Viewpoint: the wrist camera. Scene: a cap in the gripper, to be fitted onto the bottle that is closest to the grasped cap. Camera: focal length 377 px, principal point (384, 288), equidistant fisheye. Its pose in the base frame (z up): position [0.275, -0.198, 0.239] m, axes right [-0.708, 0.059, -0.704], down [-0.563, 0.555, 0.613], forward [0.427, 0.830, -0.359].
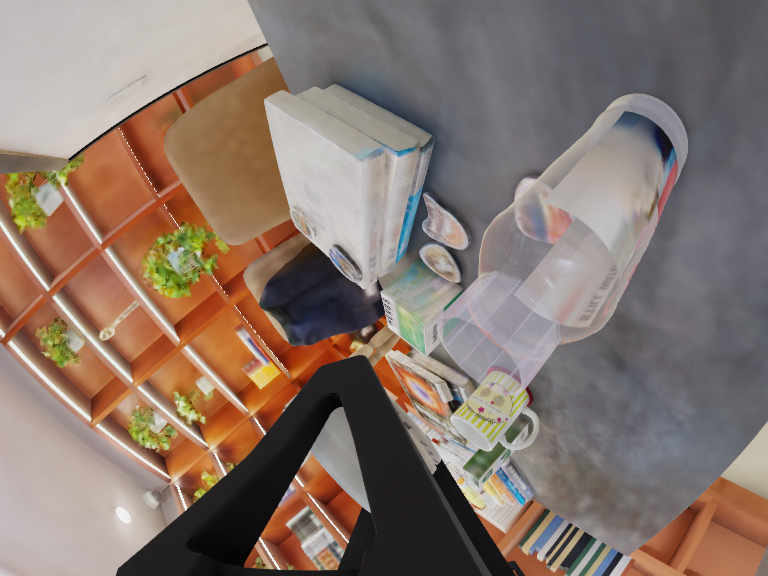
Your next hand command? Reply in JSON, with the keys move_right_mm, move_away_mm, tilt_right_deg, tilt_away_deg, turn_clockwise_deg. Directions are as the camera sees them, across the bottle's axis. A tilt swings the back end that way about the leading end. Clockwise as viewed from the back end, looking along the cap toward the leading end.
{"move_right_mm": 6.1, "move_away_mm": -2.3, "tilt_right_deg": 3, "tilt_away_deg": -1, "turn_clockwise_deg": 0}
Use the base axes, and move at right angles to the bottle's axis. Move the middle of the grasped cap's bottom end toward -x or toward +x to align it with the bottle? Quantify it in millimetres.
6.3 mm -x
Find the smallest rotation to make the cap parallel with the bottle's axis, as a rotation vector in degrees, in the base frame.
[1, -3, 0]
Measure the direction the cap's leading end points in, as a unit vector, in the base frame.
[-0.05, -0.02, -1.00]
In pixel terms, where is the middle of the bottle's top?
(478, 357)
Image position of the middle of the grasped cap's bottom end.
(396, 415)
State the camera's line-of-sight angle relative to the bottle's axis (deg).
66
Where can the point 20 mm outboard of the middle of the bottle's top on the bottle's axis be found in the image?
(437, 402)
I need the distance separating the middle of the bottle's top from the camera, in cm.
12.1 cm
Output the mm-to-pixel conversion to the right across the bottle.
3.1
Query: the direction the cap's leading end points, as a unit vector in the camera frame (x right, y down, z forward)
[0.74, -0.59, 0.32]
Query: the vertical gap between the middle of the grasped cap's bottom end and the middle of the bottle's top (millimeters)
31.1
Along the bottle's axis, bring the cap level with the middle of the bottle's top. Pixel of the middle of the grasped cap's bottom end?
(463, 346)
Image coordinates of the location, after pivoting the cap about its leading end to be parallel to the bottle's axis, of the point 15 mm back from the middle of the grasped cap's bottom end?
(360, 450)
